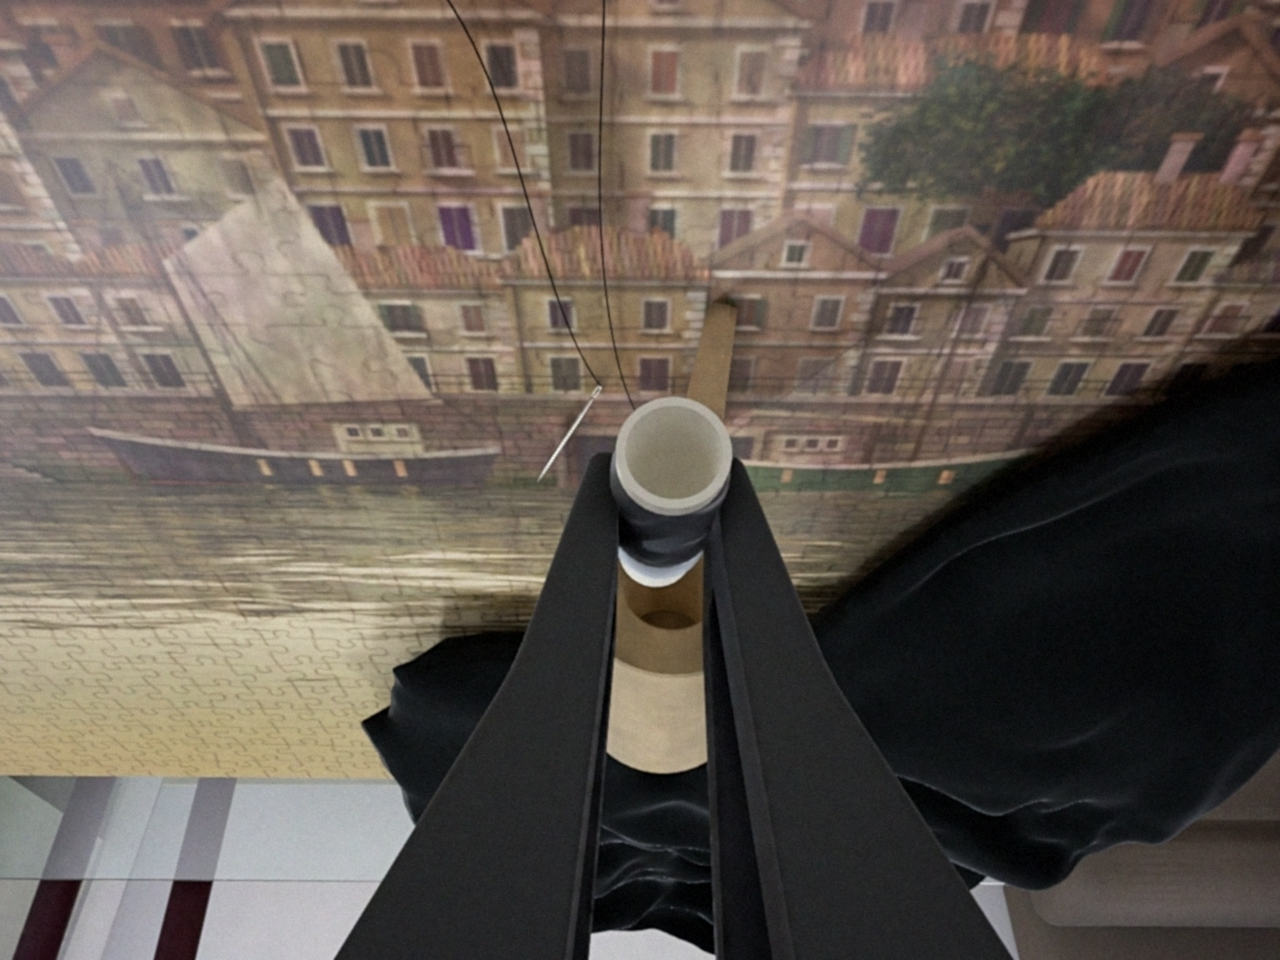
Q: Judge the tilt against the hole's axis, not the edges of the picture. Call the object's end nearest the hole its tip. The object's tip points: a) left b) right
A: a
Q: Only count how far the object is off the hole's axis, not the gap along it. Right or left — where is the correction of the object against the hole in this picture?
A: Right
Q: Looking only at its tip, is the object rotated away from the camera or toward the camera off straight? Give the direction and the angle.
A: Away from the camera, 24°
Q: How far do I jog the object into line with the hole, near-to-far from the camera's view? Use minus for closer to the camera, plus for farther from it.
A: -0.9 mm
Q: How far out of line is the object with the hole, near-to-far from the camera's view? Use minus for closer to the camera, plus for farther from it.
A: +0.9 mm
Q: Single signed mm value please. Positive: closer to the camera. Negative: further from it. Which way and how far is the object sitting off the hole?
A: -0.9
